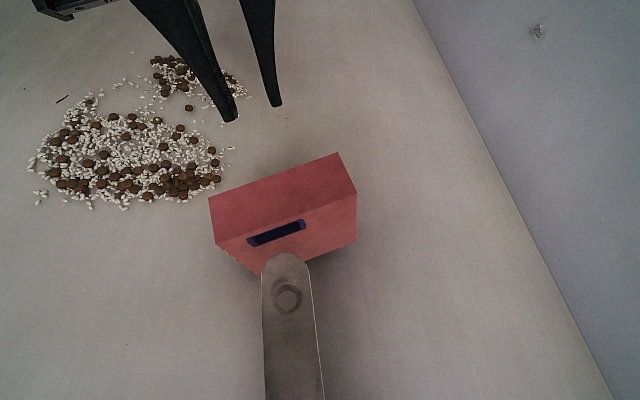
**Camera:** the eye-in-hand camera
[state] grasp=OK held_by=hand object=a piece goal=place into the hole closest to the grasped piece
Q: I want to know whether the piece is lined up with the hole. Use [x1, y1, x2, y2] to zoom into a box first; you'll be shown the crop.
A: [140, 130, 410, 400]
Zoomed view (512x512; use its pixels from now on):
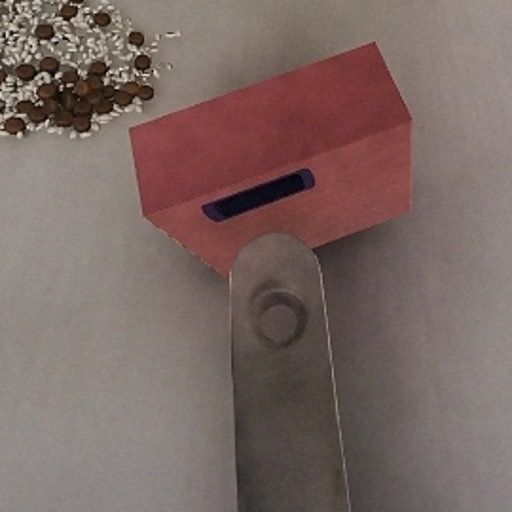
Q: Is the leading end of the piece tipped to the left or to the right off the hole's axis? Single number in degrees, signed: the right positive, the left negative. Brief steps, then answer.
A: Leading end at (272, 236)
50 mm back along its center line: (288, 440)
If it were straight, that would be at (328, 429)
The difference has a component of 41.2 px to the left
At about 4.4 px/mm, that's 41.2 / 4.4 = 9.4 mm
Its rear end leans asin(9.4 / 50) = 11° that way, so its leading end points to the right
Final answer: 11
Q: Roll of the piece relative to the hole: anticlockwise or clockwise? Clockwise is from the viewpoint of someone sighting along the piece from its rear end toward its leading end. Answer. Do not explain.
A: Clockwise
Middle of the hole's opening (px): (260, 196)
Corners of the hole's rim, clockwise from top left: (210, 204), (299, 172), (306, 187), (223, 218)
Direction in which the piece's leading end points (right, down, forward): [-0.14, -0.84, 0.52]
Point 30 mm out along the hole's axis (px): (289, 295)
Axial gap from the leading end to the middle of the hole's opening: 12.9 mm
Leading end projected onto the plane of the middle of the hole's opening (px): (260, 195)
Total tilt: 11 degrees
